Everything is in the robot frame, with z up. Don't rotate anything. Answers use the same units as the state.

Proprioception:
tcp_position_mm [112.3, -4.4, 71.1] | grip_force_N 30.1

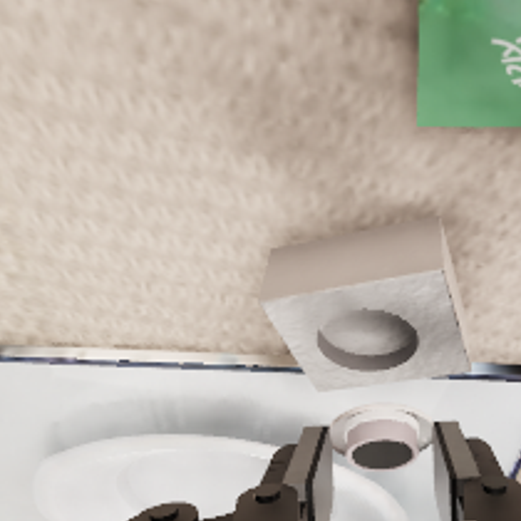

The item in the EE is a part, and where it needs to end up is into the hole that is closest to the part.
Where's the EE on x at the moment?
112.3 mm
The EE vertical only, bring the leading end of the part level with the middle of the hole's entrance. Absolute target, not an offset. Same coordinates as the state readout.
[112.3, -4.4, 48.5]
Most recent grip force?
30.1 N
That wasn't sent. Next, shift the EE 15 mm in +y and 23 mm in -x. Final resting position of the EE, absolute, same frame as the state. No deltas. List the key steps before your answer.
Now at [112.3, -4.4, 71.1]
Move by [-23.0, 15.0, 0.0]
x: 112.3 - 23.0 = 89.3
y: -4.4 + 15.0 = 10.6
z: 71.1 + 0.0 = 71.1
=> [89.3, 10.6, 71.1]
